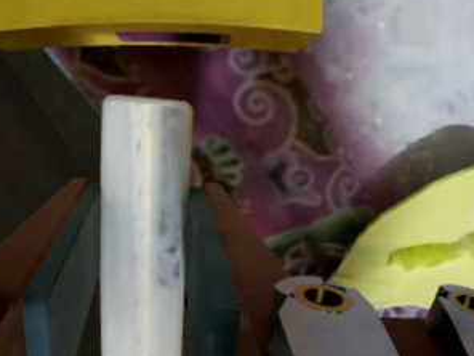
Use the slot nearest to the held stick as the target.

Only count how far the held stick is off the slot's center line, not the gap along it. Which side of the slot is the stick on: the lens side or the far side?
the lens side
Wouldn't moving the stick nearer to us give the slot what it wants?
No
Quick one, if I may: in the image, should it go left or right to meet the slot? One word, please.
right
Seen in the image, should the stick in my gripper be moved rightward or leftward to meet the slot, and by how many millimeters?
Rightward, 5.7 mm
